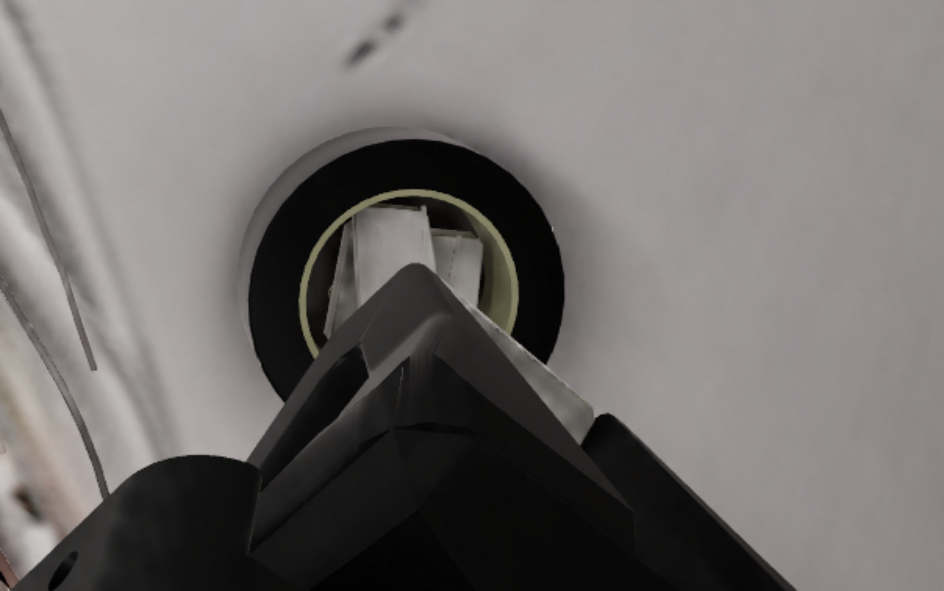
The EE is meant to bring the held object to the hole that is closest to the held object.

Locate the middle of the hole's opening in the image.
(410, 299)
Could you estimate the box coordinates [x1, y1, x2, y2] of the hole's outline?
[306, 196, 512, 401]
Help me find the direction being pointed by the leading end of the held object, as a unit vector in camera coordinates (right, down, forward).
[-0.26, -0.19, 0.95]
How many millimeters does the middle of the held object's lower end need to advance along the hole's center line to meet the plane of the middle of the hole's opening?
105 mm
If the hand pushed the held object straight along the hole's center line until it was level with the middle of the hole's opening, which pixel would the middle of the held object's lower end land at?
(324, 243)
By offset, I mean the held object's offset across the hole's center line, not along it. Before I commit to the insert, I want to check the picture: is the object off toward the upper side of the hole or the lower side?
It's off toward the upper side in the picture.
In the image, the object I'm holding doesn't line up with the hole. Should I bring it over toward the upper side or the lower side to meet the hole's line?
lower
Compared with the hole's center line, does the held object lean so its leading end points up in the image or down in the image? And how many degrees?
3° up
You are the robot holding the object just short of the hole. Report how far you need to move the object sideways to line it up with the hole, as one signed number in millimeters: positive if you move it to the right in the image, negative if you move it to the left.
+15 mm
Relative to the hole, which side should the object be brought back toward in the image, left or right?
Right
